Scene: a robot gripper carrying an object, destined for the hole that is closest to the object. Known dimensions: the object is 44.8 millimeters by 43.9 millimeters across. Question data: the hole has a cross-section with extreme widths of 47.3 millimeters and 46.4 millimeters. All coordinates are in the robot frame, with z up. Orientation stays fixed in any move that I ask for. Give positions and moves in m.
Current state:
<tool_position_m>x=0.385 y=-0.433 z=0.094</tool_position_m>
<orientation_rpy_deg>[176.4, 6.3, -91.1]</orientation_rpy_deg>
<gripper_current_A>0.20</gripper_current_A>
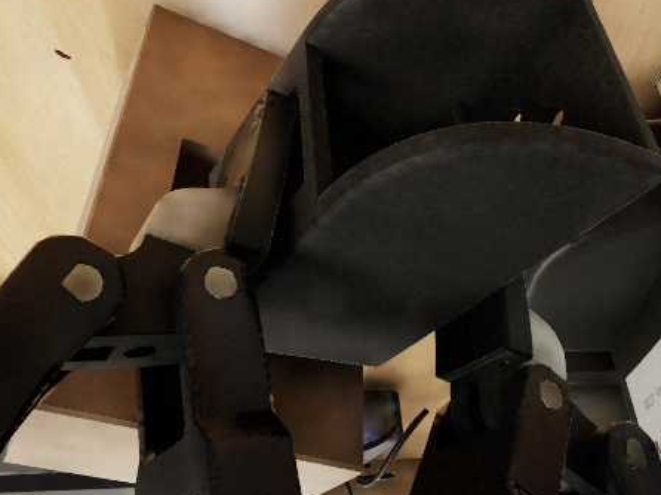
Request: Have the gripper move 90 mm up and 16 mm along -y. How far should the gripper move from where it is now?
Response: x=0.000 y=-0.016 z=0.090
